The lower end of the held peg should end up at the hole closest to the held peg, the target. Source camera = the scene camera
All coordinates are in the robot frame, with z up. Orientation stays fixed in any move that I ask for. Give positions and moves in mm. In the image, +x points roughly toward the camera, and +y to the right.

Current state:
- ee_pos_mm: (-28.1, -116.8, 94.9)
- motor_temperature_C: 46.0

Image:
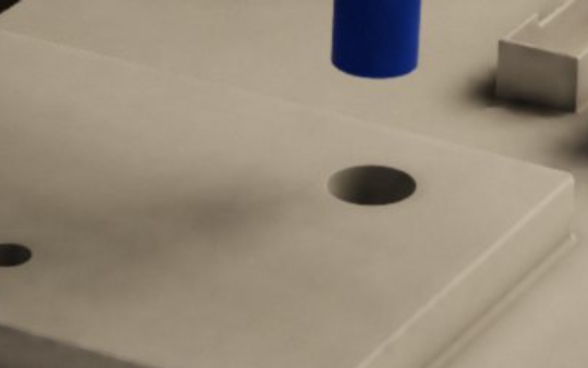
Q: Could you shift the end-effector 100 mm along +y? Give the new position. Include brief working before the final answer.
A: Now at (-28.1, -116.8, 94.9)
Move by (0.0, 100.0, 0.0)
x: -28.1 + 0.0 = -28.1
y: -116.8 + 100.0 = -16.8
z: 94.9 + 0.0 = 94.9
Final answer: (-28.1, -16.8, 94.9)
